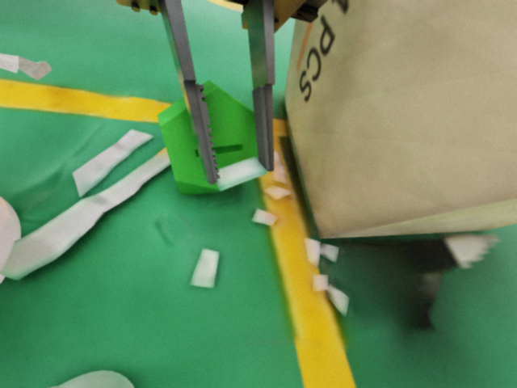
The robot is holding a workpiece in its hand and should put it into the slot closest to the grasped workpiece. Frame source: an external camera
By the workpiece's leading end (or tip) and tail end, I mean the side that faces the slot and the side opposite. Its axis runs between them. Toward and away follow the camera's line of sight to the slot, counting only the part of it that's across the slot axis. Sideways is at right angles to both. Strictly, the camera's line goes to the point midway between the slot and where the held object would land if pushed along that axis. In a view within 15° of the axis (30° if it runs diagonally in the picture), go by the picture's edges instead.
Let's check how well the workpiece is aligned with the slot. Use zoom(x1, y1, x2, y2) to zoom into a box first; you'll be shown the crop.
zoom(170, 130, 270, 230)
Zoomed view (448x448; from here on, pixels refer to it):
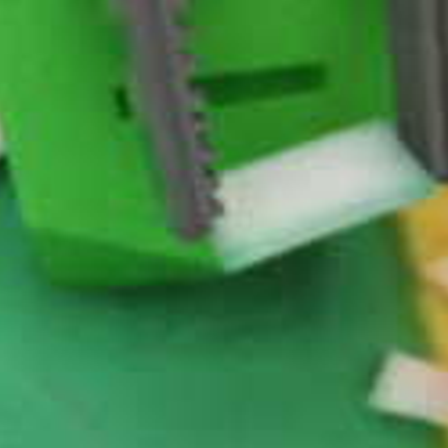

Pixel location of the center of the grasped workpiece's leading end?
[289, 154]

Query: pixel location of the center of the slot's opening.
[228, 89]

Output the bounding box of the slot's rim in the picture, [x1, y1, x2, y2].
[113, 61, 327, 120]

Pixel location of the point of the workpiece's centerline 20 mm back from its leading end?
[337, 221]

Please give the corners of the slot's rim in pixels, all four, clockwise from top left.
[113, 87], [327, 61], [326, 91], [118, 120]

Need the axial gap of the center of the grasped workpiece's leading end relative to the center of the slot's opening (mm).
22 mm

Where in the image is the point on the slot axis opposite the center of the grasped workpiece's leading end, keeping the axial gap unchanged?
[269, 148]

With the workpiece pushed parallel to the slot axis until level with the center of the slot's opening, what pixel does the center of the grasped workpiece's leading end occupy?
[247, 96]

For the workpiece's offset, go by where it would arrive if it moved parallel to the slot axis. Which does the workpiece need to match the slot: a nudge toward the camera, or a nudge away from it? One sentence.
It needs a nudge toward the camera.

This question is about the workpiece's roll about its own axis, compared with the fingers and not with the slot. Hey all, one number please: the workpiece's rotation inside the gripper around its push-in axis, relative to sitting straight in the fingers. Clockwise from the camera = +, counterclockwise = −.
-9°

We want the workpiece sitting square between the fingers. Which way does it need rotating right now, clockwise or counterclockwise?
It needs rotating clockwise, by 9°.

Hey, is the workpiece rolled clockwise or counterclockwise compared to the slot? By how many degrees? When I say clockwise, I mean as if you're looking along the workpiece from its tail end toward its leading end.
Counterclockwise, 9 deg

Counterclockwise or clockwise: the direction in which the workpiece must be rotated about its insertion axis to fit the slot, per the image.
clockwise
